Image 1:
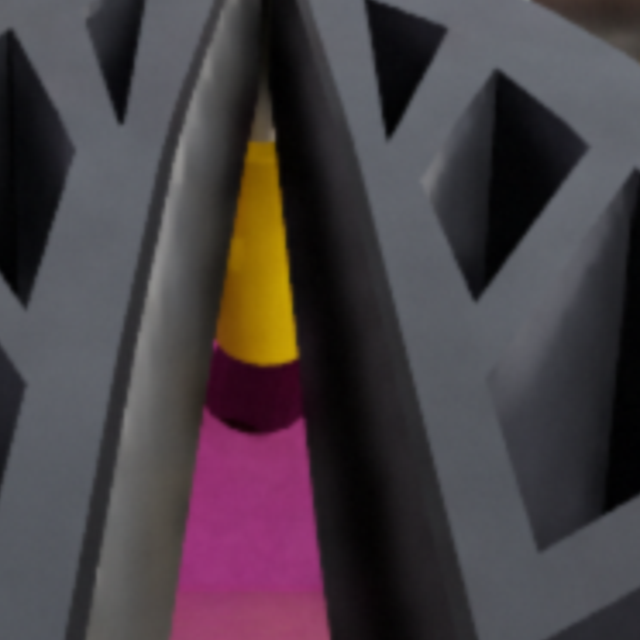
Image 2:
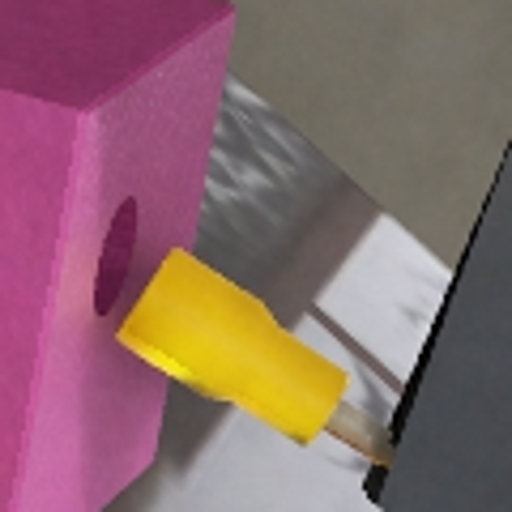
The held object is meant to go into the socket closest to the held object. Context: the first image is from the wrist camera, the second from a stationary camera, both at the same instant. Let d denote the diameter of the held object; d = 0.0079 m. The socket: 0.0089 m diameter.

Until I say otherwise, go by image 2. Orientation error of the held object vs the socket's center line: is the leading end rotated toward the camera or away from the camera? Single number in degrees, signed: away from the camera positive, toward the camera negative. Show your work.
If it were straight, the held object would be seen about 76° from end-on
It's seen about 90° from end-on
Its back end leans 90 - 76 = 14° away from the camera, so its leading end points toward the camera
So: -14
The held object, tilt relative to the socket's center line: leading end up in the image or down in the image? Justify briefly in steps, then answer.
Leading end at [144, 291]
20 mm back along its center line: [379, 445]
If it were straight, that would be at [409, 363]
The difference has a component of 87.8 px down in the image
At about 14.12 px/mm, that's 87.8 / 14.12 = 6.2 mm
Its back end leans asin(6.2 / 20) = 18° that way, so its leading end points up in the image
So: up
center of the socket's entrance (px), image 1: [254, 370]
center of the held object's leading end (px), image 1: [266, 326]
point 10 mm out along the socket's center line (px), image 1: [273, 295]
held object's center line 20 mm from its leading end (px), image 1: [260, 77]
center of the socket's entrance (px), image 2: [115, 256]
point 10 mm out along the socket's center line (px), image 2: [247, 291]
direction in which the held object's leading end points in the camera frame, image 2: [-0.84, -0.54, 0.05]
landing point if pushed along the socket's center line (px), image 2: [109, 282]
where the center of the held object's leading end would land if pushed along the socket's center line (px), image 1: [261, 345]
